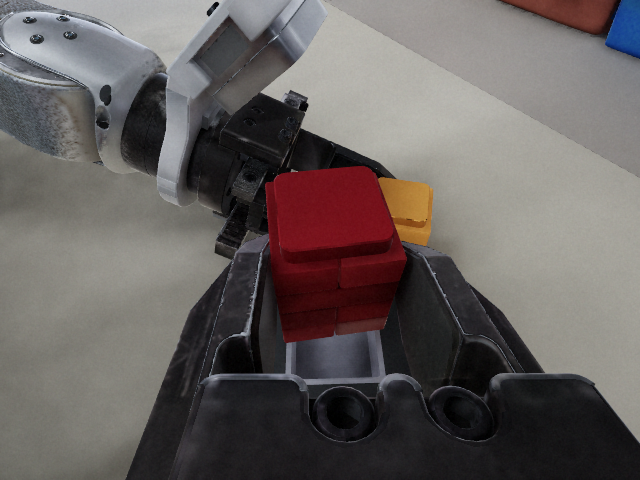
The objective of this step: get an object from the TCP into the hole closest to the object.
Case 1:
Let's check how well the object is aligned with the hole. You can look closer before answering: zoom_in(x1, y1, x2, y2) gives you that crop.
zoom_in(180, 150, 450, 420)
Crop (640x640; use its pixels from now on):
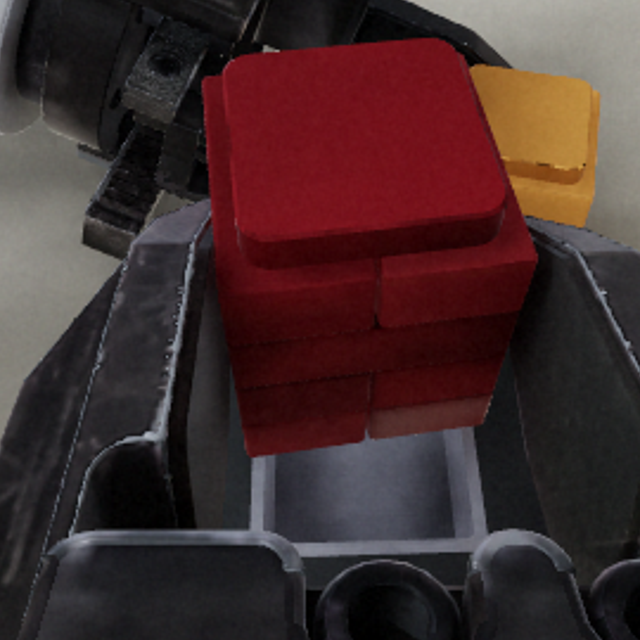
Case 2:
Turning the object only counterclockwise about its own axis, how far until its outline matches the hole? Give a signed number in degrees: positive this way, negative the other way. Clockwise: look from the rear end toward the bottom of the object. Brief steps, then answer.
Across its bottom, its midline runs from (237, 353) to (456, 325)
Matched to the hole, that would run from (237, 341) to (459, 337)
So it's rolled about 7° counterclockwise
Final answer: -7
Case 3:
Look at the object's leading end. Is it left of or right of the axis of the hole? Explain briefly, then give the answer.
Bottom at (348, 339), hole at (363, 441)
Gap along the axis ≈ 29.0 mm
Pushed straight in, it lands at (348, 425)
Its miss has a component of 15.0 px left
Scale that way ≈ 5.88 px/mm
Offset = 15.0 / 5.88 = 2.6 mm
Final answer: left
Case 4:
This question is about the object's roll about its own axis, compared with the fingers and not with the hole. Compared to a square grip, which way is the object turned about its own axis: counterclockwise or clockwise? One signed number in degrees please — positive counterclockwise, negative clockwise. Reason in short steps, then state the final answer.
Across its bottom, its midline runs from (237, 353) to (456, 325)
Square in the fingers, that would run from (237, 339) to (459, 338)
So it's rolled about 8° counterclockwise
Final answer: +8
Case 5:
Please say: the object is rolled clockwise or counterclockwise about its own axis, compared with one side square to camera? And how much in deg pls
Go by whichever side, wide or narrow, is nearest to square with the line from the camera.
11° counterclockwise
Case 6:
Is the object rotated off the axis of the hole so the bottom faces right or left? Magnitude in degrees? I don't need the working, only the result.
1° left
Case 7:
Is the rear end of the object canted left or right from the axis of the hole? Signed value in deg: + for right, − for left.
+1
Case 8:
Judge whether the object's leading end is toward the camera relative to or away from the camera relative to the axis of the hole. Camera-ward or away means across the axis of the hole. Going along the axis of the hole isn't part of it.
away
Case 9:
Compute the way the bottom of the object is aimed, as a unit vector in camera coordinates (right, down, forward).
[0.00, 0.63, 0.78]
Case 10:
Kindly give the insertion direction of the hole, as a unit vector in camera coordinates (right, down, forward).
[0.02, 0.62, 0.78]
